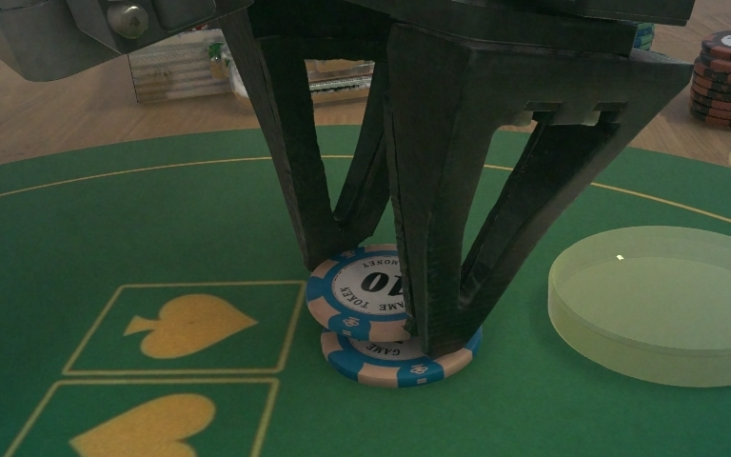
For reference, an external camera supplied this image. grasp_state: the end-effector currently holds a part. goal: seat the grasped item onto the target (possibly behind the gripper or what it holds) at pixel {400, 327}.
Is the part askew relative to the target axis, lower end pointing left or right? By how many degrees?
Left, 2°

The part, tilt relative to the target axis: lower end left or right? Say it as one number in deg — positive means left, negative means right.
2

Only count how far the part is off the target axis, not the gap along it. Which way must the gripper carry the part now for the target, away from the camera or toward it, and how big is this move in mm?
Toward the camera, 7.4 mm.

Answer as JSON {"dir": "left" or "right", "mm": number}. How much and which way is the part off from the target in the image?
{"dir": "left", "mm": 3.4}

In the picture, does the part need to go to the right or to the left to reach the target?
It needs to go to the right.

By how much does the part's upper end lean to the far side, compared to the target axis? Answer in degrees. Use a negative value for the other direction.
-3

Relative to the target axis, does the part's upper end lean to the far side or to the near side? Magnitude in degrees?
Near side, 3°

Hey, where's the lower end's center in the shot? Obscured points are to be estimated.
(384, 294)

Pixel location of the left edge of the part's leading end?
(306, 297)

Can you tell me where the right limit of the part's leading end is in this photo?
(463, 291)

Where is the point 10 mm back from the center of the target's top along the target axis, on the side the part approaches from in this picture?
(398, 292)

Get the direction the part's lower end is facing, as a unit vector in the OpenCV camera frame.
[0.04, 0.86, 0.50]

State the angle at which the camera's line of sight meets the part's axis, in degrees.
55°

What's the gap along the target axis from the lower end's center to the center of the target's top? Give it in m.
0.0053 m

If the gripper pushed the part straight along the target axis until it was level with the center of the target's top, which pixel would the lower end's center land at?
(386, 312)

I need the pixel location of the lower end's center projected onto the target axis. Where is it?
(399, 309)
